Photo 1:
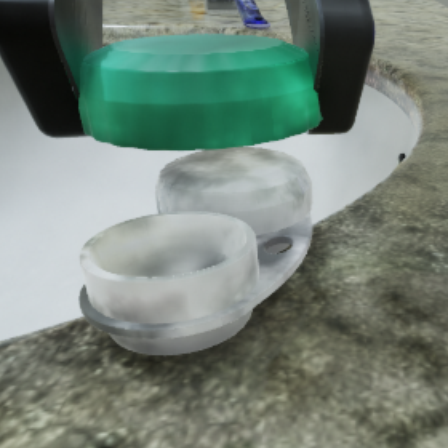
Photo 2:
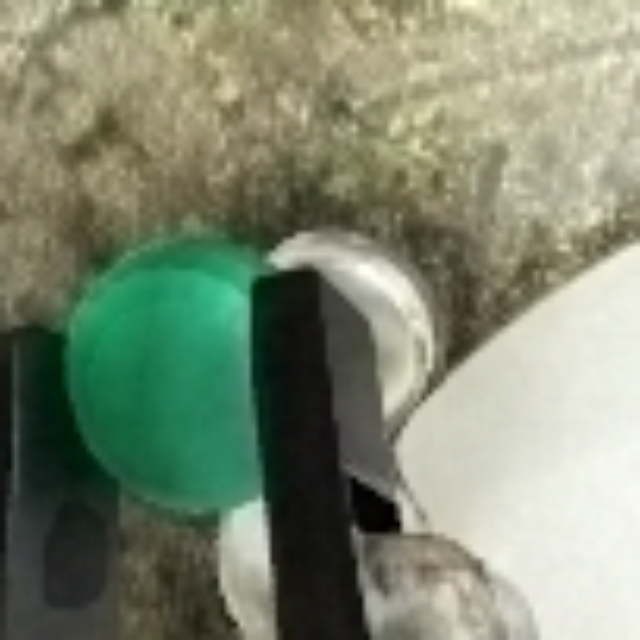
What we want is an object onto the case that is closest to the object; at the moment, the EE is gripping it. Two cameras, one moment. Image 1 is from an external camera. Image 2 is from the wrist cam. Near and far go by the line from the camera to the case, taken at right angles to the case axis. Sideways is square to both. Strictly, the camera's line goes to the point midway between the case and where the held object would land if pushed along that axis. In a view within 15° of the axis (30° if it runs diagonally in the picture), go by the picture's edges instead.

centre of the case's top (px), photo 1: (170, 241)
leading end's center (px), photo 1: (209, 120)
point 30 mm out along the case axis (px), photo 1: (140, 50)
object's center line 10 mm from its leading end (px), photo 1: (199, 45)
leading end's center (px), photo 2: (204, 361)
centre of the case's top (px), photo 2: (327, 350)
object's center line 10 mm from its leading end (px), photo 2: (177, 395)
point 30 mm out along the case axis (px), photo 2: (269, 443)
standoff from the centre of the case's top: 22 mm
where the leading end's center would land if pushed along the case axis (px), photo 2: (254, 307)
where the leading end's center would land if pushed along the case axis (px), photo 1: (225, 258)
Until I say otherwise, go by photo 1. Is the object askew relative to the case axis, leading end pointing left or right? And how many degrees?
right, 1°
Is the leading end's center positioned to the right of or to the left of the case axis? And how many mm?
right, 8 mm
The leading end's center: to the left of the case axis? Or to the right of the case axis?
right
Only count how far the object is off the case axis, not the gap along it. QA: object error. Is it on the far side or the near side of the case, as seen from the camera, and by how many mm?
Near side, 9 mm
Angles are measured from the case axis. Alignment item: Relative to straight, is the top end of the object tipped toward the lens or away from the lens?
The top end is tipped 2° away from the lens.
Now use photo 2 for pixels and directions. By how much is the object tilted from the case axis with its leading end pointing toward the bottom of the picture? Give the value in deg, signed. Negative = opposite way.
-1
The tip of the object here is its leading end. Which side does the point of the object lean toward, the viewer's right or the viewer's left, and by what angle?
The viewer's left, 2°
